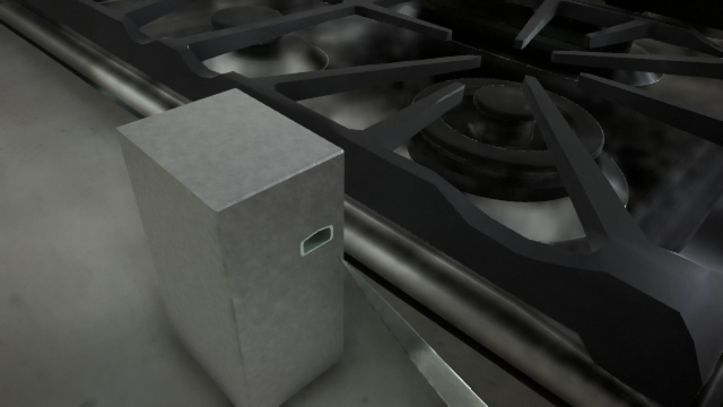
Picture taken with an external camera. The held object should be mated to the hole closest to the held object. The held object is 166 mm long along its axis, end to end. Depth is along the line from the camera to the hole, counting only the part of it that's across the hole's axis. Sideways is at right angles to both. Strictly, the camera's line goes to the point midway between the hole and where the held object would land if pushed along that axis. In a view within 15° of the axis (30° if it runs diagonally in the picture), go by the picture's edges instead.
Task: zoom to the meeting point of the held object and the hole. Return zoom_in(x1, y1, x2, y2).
zoom_in(290, 210, 420, 340)
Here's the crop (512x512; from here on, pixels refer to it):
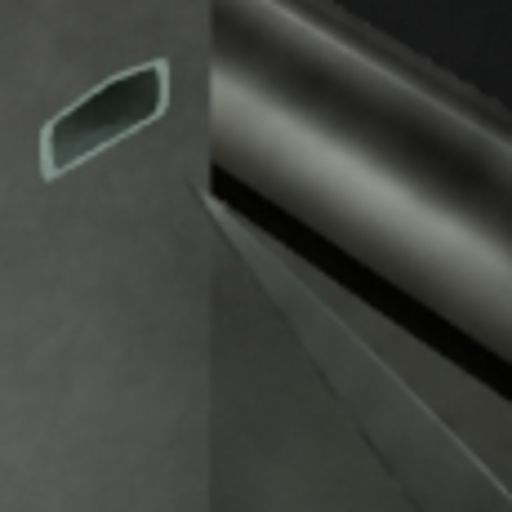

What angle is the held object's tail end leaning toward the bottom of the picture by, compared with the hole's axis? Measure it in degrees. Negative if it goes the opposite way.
+11

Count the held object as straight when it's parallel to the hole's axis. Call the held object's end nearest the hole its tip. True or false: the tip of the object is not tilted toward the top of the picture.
False

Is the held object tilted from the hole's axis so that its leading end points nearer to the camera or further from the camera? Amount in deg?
16° nearer

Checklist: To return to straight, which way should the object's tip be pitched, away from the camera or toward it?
The tip should be pitched 16° away from the camera.
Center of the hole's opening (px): (106, 113)
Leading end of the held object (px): (183, 177)
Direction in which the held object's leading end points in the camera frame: [-0.65, -0.68, 0.34]
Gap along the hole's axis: 7.6 mm
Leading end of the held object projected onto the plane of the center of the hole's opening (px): (104, 118)
